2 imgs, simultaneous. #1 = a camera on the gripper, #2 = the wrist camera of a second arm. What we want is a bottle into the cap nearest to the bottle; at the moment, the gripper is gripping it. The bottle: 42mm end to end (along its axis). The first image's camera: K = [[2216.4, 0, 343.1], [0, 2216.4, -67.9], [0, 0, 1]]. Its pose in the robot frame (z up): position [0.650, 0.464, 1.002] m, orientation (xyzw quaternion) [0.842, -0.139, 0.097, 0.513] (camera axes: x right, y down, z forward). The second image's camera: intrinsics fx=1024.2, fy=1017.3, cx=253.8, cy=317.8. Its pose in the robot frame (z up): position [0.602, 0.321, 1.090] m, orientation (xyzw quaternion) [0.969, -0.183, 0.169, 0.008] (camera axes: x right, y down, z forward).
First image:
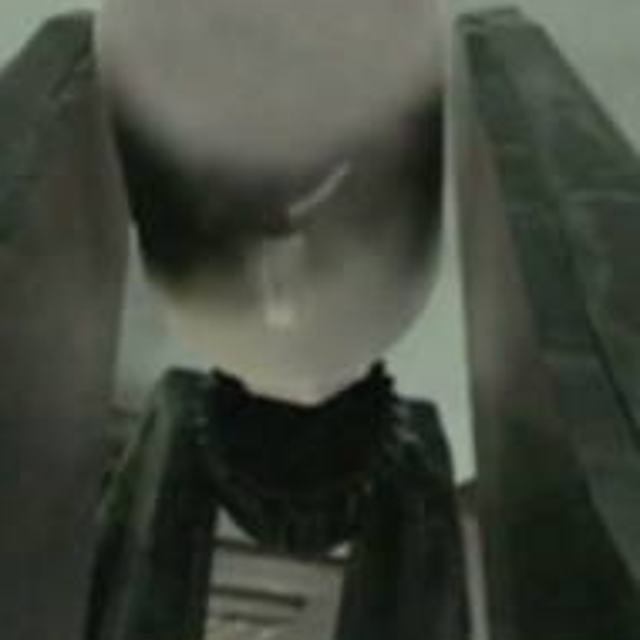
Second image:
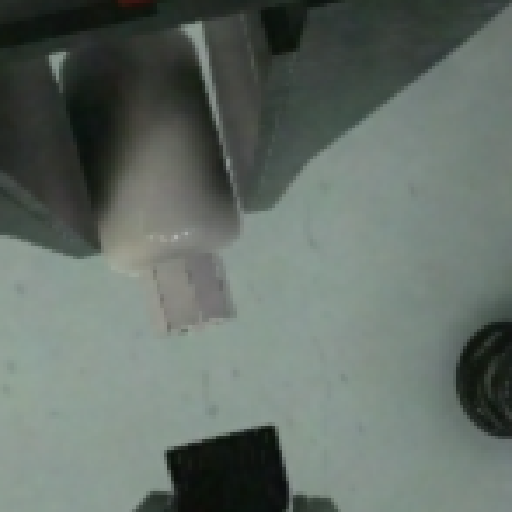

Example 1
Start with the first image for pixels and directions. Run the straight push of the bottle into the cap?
Yes. It's lined up and straight, so push it straight in.
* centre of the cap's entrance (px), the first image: (299, 409)
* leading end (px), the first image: (300, 327)
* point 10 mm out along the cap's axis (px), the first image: (296, 354)
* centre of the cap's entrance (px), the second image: (219, 436)
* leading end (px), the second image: (196, 327)
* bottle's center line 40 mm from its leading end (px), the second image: (127, 60)
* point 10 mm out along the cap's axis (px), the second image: (202, 367)
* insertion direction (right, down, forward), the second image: [0.24, 0.97, -0.09]
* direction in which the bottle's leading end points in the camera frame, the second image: [0.25, 0.96, -0.09]
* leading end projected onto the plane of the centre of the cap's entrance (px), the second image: (222, 436)
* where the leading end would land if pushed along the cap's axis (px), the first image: (305, 414)
